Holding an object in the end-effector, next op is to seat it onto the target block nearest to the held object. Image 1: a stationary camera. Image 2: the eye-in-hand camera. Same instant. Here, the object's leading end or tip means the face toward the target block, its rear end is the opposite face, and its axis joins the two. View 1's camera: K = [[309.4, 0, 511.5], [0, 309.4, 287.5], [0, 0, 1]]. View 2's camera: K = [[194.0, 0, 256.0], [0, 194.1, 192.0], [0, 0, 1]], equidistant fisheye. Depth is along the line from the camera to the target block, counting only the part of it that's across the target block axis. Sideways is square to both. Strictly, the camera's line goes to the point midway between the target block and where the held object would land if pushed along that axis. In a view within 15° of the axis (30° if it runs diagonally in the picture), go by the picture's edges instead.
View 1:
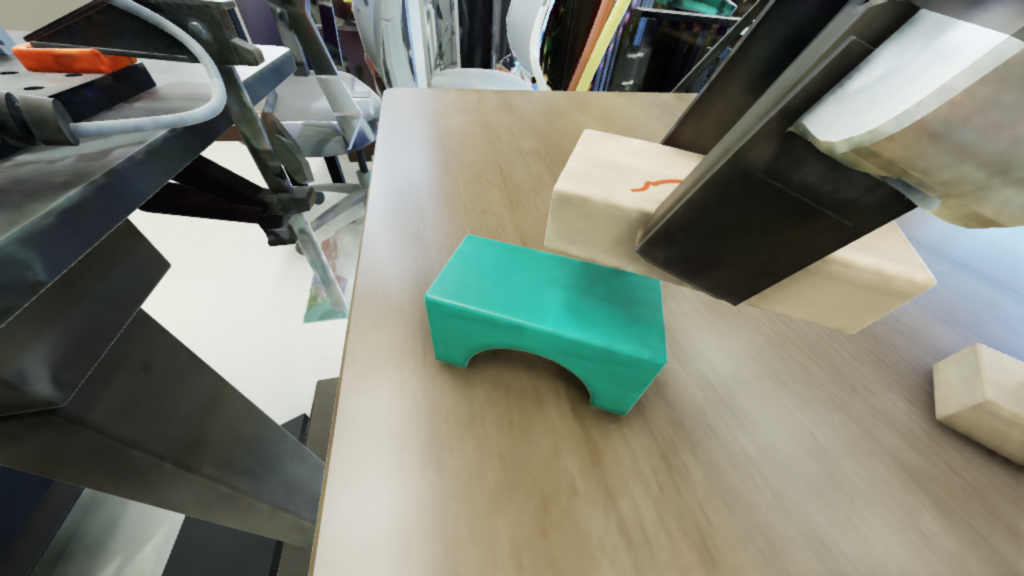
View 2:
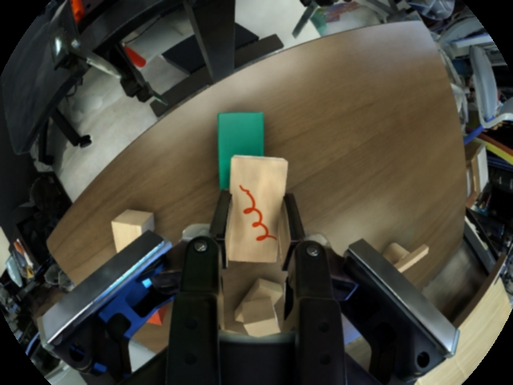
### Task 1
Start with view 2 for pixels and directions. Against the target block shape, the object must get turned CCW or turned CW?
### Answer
CCW

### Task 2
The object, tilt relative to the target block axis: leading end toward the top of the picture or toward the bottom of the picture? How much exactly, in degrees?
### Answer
0°

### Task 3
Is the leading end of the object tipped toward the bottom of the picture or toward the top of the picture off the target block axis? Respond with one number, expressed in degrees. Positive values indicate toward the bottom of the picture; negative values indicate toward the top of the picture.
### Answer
0

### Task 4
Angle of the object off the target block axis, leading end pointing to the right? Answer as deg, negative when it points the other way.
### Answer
5

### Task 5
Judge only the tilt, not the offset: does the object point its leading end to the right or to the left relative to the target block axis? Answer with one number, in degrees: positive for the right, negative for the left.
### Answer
5

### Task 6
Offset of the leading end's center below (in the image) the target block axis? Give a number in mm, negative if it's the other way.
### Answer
27.8

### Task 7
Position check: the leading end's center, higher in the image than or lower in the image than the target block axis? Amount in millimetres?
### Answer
27.8 mm lower

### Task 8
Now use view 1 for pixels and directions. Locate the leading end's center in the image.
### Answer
(684, 245)

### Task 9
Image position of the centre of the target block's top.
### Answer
(550, 286)

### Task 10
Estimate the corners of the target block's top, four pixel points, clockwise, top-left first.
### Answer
(466, 231), (662, 276), (670, 365), (420, 297)

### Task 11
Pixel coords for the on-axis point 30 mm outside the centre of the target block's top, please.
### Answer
(573, 179)

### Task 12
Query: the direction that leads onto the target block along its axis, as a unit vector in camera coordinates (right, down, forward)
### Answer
[-0.07, 0.71, 0.70]

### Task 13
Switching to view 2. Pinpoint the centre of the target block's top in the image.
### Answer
(241, 157)

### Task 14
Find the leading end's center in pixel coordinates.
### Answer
(255, 206)

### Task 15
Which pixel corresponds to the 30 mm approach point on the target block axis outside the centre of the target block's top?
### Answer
(243, 163)

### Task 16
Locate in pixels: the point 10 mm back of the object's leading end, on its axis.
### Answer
(255, 212)

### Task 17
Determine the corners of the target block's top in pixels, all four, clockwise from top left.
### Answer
(217, 112), (264, 111), (264, 200), (220, 202)

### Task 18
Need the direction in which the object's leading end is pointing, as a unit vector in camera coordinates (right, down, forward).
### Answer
[-0.02, -0.27, 0.96]

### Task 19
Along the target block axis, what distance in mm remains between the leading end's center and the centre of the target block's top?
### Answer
16.5 mm

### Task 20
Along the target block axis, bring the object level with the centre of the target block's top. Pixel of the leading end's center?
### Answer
(252, 198)

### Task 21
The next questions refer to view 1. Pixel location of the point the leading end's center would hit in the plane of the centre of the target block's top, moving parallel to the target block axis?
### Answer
(655, 294)

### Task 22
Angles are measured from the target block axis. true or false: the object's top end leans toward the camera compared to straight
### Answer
true
